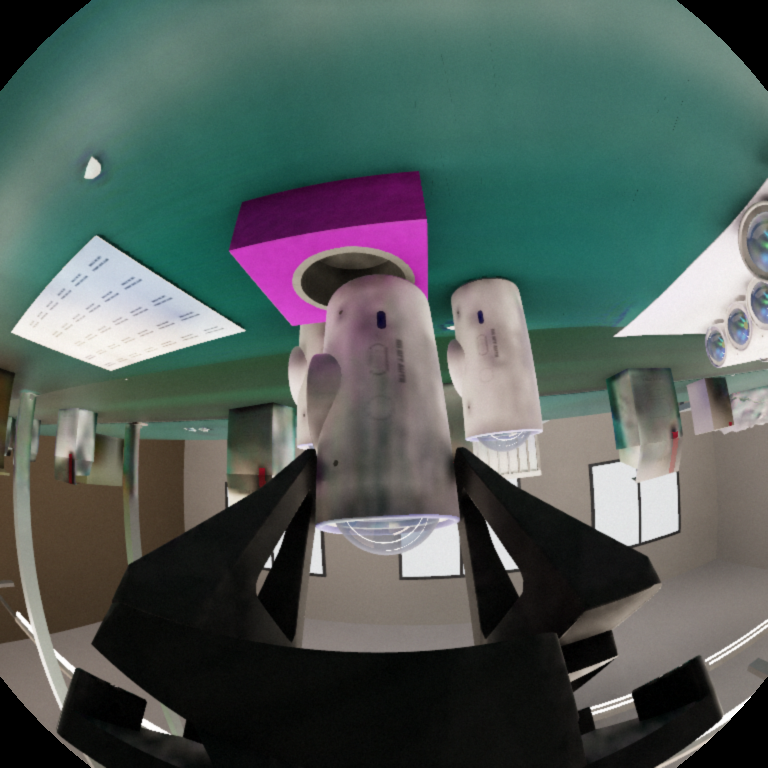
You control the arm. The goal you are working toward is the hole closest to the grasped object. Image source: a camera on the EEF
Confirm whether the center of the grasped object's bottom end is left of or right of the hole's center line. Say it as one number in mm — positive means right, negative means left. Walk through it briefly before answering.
Leading end at (378, 311), hole at (353, 284)
Gap along the axis ≈ 10.7 mm
Pushed straight in, it lands at (377, 292)
Its miss has a component of 23.8 px right
Scale that way ≈ 2.12 px/mm
Offset = 23.8 / 2.12 = 11.2 mm
Final answer: 11.2

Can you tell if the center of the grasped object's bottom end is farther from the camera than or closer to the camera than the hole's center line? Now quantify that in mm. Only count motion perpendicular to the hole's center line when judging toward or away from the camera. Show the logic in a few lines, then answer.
Leading end at (378, 311), hole at (353, 284)
Gap along the axis ≈ 10.7 mm
Pushed straight in, it lands at (377, 292)
Its miss has a component of 8.1 px farther from the camera
Scale that way ≈ 1.11 px/mm
Offset = 8.1 / 1.11 = 7.3 mm
Final answer: Farther, 7.3 mm

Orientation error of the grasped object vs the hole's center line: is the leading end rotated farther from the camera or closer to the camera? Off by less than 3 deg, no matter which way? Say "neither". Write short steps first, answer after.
If it were straight, the grasped object would be seen about 62° from end-on
It's seen about 46° from end-on
Its back end leans 62 - 46 = 16° closer to the camera, so its leading end points farther from the camera
Final answer: Farther

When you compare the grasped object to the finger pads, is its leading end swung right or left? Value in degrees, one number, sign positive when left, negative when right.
2
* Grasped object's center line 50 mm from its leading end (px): (382, 406)
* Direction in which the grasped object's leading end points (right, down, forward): [-0.04, -0.85, 0.52]
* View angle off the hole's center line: 57 deg
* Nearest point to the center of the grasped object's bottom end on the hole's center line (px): (353, 304)
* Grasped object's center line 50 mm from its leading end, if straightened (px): (382, 417)
